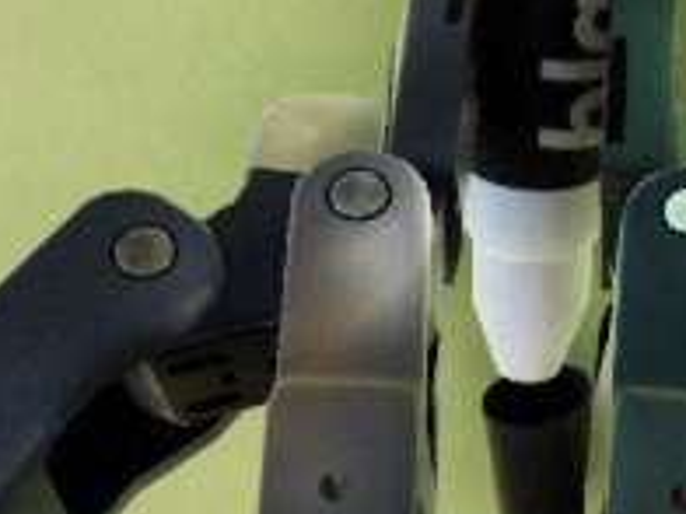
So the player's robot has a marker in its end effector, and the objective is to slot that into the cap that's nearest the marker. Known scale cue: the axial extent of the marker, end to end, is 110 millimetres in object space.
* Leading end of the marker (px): (528, 365)
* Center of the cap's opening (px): (536, 395)
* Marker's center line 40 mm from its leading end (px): (539, 65)
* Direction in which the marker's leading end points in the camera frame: [-0.06, 0.82, 0.57]
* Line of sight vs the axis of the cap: 58°
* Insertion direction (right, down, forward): [0.17, 0.82, 0.55]
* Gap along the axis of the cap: 0.60 cm
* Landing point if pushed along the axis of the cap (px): (536, 404)
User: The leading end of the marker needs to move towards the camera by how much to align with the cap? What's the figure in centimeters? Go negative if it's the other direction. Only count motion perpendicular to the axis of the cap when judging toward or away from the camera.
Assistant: -0.21
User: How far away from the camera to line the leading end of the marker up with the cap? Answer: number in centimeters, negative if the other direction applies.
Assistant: 0.21
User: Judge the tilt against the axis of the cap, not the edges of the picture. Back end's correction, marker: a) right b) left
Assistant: b
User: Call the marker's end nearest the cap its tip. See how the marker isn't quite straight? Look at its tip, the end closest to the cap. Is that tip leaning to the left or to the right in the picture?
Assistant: Left
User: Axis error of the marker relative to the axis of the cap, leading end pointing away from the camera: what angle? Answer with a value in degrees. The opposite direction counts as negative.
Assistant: 3
